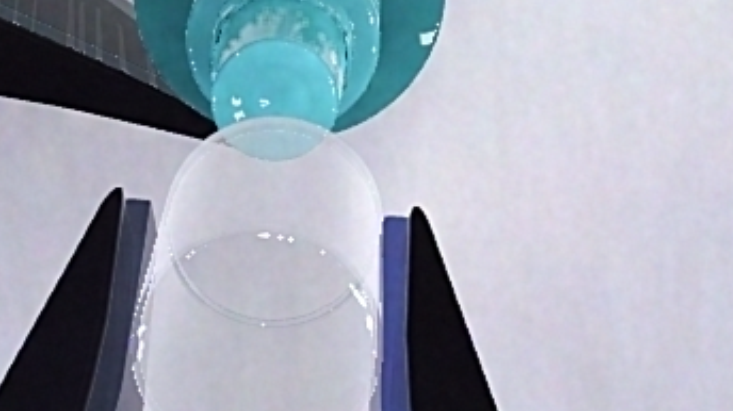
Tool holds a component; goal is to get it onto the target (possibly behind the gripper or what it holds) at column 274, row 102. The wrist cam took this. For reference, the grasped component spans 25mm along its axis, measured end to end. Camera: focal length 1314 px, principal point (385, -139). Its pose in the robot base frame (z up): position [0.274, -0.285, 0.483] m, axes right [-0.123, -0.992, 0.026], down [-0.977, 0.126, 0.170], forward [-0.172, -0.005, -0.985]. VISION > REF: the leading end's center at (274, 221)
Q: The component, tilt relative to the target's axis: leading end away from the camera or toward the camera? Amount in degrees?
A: 3° away
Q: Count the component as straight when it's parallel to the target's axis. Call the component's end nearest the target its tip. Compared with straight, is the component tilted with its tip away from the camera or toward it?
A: It's tilted with its tip away from the camera.
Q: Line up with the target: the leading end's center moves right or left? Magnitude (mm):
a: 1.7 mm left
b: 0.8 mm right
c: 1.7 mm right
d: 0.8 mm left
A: a
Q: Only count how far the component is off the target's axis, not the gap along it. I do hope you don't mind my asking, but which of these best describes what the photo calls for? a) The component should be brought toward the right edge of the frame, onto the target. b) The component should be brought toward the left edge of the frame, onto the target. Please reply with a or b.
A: b
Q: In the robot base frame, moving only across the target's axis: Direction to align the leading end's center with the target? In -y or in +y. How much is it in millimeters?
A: 1.0 mm +y
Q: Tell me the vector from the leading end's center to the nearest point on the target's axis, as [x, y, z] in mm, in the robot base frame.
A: [2.8, 1.0, 0.0]
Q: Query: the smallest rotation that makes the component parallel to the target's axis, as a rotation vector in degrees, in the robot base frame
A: [-1, -3, 0]
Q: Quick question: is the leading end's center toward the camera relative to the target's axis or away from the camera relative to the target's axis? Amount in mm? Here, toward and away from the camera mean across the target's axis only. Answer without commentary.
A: 2.5 mm away
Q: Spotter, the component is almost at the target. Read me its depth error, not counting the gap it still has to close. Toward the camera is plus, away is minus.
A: -2.5 mm
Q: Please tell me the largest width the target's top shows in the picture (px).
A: 130
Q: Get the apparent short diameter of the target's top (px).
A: 123
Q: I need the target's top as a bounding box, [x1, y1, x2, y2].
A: [210, 40, 338, 163]
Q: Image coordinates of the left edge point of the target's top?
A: (209, 93)
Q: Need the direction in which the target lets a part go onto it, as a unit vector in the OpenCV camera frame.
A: [-0.03, -0.17, 0.99]
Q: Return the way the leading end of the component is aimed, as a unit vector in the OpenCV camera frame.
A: [-0.03, -0.12, 0.99]
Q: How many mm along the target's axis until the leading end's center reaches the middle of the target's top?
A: 24.8 mm
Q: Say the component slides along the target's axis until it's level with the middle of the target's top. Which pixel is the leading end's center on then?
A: (286, 125)
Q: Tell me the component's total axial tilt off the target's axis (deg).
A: 3
